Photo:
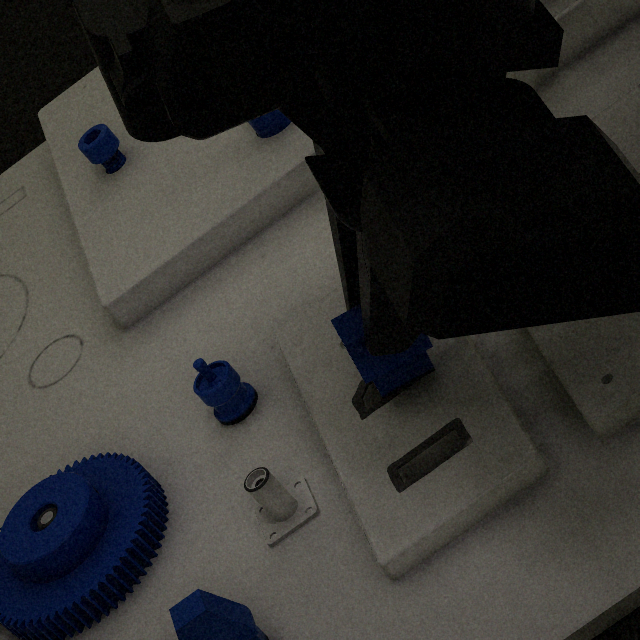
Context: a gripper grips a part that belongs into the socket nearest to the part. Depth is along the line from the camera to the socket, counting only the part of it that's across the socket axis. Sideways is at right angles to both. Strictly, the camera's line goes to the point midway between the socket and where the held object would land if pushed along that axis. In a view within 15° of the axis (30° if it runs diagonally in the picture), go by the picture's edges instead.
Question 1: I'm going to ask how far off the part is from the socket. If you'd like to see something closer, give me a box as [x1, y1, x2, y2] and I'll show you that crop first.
[350, 270, 530, 450]
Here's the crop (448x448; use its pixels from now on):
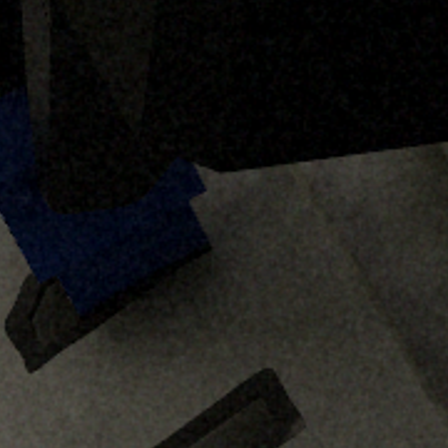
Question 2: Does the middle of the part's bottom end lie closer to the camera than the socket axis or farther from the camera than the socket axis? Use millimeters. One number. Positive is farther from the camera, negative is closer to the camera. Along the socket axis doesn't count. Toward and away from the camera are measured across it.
-7.0
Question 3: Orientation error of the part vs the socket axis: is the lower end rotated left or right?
Left
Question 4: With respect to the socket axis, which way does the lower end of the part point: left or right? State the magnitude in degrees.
9 degrees left
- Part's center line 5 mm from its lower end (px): x=120, y=235
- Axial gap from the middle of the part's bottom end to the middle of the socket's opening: 3.1 mm
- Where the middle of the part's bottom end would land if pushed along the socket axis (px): x=149, y=281
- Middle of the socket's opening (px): x=95, y=277
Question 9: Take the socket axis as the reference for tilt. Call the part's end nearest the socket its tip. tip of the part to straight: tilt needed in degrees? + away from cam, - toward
-8°
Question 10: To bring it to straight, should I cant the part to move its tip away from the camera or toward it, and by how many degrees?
Tip toward the camera, 8°
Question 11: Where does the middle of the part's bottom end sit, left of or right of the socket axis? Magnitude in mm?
4.4 mm right
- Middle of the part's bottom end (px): x=135, y=264
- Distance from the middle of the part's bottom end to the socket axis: 8.3 mm
